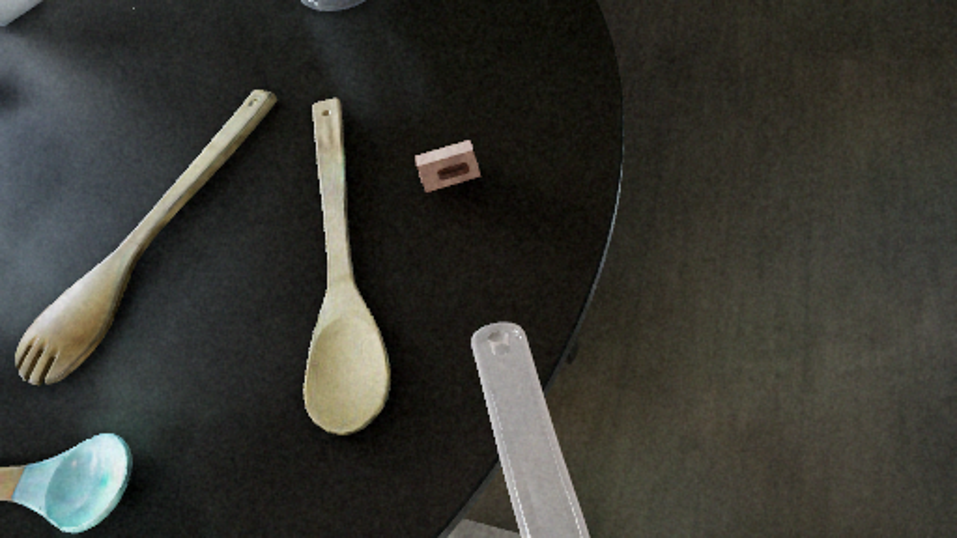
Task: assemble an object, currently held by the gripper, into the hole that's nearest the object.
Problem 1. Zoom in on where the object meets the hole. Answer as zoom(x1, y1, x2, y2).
zoom(280, 70, 680, 470)
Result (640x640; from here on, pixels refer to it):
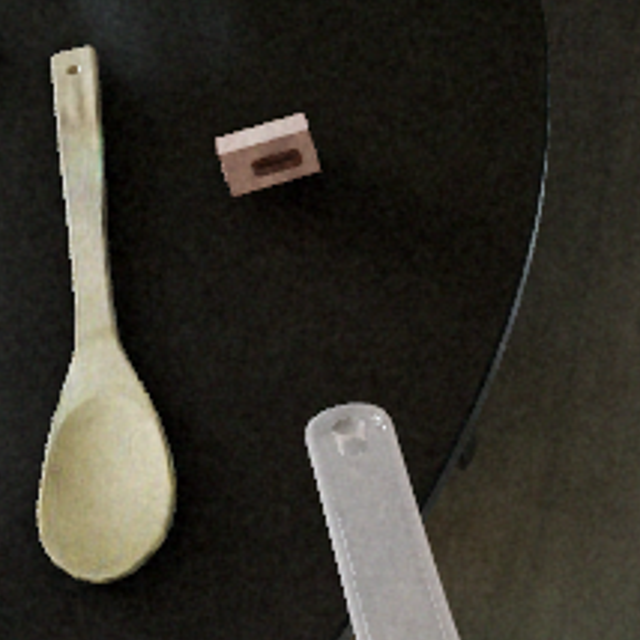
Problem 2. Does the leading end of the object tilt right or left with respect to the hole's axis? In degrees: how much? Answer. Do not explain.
Left, 0.5°
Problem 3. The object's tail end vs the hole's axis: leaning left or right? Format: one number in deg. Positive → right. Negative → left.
0.5
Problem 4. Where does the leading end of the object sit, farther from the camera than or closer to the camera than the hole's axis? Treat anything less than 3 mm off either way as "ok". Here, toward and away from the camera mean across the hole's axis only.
ok
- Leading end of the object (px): [343, 412]
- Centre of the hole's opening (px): [276, 163]
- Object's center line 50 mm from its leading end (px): [377, 529]
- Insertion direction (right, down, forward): [-0.11, -0.41, 0.91]
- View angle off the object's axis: 31.7°
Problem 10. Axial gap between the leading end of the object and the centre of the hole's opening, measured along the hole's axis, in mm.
Can't tell exactly at this size: probably 197 to 246 mm. A closer look would help.
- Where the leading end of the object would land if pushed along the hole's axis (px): [275, 163]
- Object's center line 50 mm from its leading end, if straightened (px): [374, 526]
